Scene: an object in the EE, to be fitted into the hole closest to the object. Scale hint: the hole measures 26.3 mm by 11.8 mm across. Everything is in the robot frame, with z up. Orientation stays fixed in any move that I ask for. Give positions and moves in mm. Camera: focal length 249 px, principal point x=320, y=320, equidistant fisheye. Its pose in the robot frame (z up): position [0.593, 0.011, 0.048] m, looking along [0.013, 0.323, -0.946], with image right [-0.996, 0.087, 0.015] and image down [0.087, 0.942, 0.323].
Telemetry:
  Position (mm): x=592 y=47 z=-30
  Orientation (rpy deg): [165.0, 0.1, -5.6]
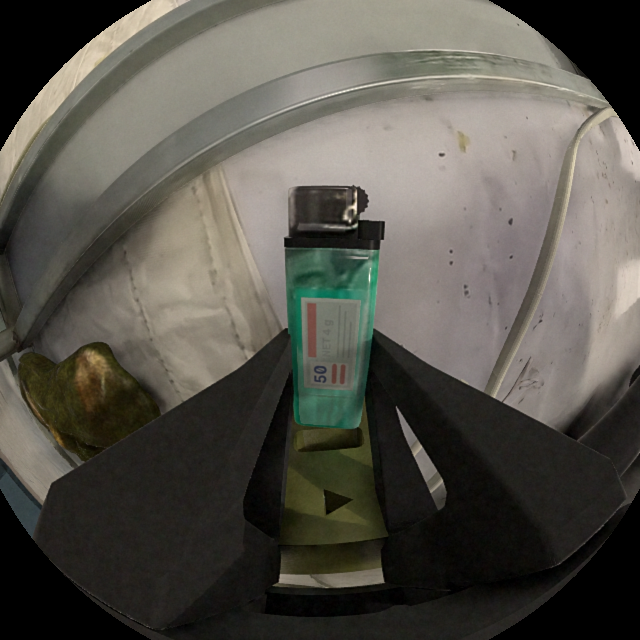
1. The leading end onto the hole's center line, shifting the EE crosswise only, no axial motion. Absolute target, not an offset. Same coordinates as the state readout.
x=592 y=47 z=-23
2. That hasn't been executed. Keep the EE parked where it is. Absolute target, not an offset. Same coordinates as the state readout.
x=592 y=47 z=-30
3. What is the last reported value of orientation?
[165.0, 0.1, -5.6]
